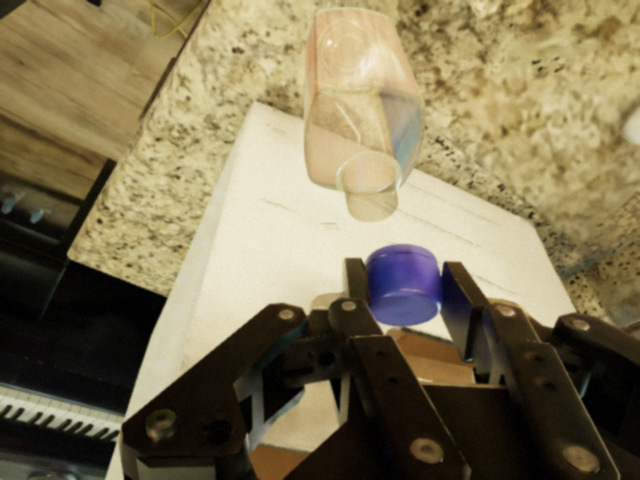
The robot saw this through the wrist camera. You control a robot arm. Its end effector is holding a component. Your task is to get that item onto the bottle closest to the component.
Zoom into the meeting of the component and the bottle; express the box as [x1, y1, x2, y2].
[290, 130, 500, 340]
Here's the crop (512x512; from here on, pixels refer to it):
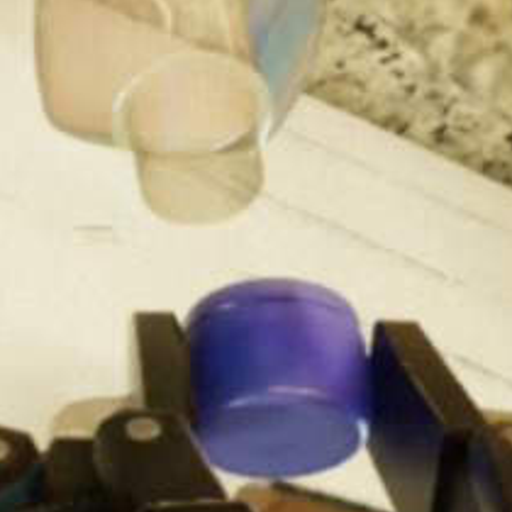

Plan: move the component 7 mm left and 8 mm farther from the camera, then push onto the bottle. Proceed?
No. That move goes the wrong way. Tilt the component's rear end 5 deg right and 7 deg closer to the camera, pivoting on its leading end. Shift the component 7 mm left and 8 mm closer to the camera. Then guide it straight on.
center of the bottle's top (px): (201, 182)
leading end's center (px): (267, 327)
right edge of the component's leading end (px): (358, 319)
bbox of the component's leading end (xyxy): [179, 274, 358, 373]
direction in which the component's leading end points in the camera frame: [0.04, -0.80, 0.60]
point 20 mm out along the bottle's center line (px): (213, 258)
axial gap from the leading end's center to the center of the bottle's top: 31 mm
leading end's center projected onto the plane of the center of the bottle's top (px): (243, 205)
